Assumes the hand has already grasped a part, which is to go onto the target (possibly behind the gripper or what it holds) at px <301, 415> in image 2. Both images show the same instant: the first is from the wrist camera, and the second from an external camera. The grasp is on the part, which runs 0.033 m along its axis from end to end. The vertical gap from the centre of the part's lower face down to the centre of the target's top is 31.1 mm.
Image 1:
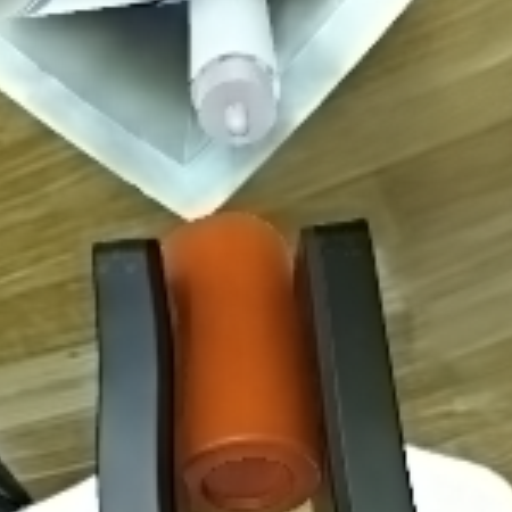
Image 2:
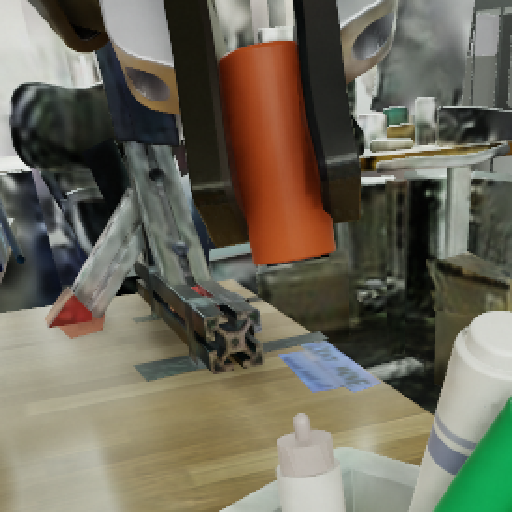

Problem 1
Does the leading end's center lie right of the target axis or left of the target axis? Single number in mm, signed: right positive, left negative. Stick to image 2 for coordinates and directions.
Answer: 1.2
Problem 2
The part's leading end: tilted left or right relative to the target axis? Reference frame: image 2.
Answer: right
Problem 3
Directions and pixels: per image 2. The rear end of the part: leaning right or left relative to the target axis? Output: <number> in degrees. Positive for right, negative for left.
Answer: -5
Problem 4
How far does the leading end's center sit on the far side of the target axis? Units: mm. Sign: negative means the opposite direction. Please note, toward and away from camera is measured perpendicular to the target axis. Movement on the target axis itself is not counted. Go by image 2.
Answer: 2.1
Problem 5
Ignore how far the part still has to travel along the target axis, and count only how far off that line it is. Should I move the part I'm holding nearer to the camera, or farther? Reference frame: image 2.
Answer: I should move it nearer.
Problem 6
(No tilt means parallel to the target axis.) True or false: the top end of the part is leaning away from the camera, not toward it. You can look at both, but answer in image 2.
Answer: True
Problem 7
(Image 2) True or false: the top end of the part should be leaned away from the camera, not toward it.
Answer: False
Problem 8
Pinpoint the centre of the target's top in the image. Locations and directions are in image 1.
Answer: x=238, y=130
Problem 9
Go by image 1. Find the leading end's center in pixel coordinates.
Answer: x=223, y=262
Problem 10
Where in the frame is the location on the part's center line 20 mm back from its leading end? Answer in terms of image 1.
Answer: x=237, y=386
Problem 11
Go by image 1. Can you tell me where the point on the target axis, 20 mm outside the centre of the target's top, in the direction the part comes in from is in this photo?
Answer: x=234, y=199
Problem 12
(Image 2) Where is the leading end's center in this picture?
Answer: x=295, y=258
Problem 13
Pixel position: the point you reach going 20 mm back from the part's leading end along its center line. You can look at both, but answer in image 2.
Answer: x=275, y=138
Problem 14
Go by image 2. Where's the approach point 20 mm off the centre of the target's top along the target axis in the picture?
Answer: x=293, y=320
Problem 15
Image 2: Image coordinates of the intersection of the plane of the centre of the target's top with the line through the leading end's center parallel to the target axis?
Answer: x=306, y=410
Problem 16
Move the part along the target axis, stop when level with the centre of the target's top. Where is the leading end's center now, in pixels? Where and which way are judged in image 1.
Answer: x=231, y=143
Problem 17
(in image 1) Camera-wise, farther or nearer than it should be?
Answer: Farther
